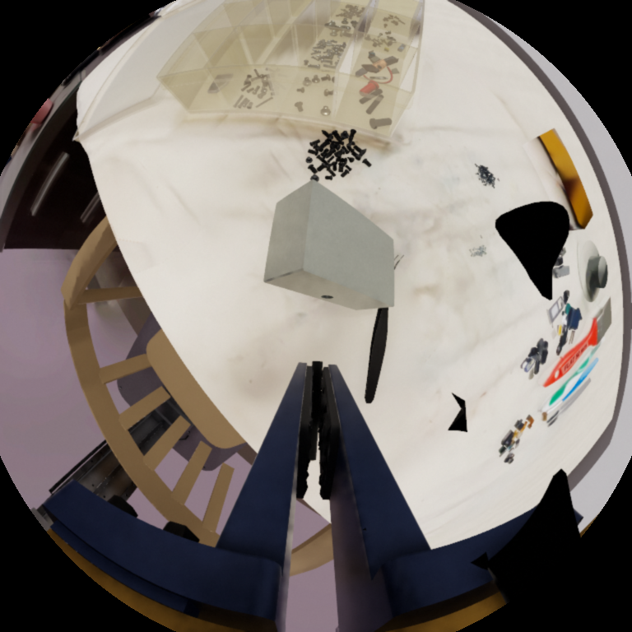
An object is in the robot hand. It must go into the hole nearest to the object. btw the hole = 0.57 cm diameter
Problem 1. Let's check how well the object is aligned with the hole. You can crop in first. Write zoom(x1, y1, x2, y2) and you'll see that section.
zoom(240, 270, 440, 470)
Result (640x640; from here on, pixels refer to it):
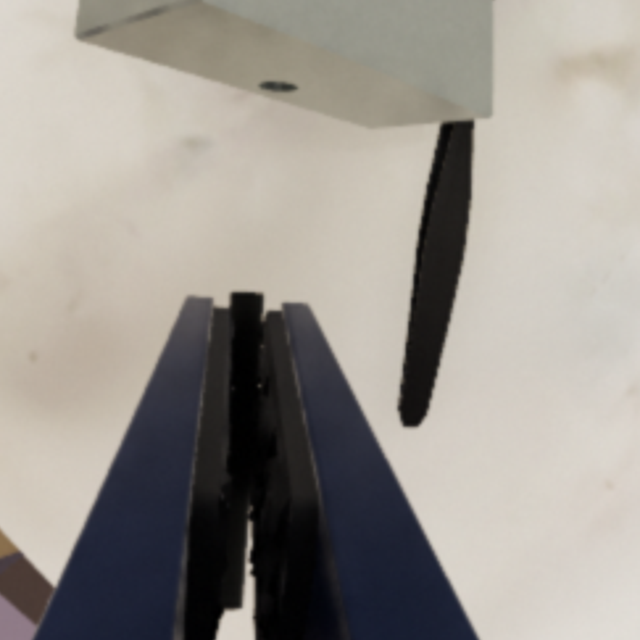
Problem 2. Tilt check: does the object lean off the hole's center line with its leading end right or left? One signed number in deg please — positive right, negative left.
-1
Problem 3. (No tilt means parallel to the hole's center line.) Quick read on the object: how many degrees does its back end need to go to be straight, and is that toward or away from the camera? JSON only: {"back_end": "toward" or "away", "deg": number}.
{"back_end": "away", "deg": 5}
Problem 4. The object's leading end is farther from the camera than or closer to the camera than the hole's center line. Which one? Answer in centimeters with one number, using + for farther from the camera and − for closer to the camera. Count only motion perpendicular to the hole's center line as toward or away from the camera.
0.0
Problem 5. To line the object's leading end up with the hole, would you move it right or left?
Right
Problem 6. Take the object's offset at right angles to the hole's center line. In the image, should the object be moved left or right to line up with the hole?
Right
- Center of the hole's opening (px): (278, 86)
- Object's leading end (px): (247, 293)
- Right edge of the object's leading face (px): (264, 294)
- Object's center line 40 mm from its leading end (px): (228, 571)
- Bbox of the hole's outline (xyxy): [258, 81, 298, 91]
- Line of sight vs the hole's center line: 76 degrees
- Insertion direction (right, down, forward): [0.08, -0.98, 0.16]
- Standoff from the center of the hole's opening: 3.0 cm
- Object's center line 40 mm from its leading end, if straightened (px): (224, 562)
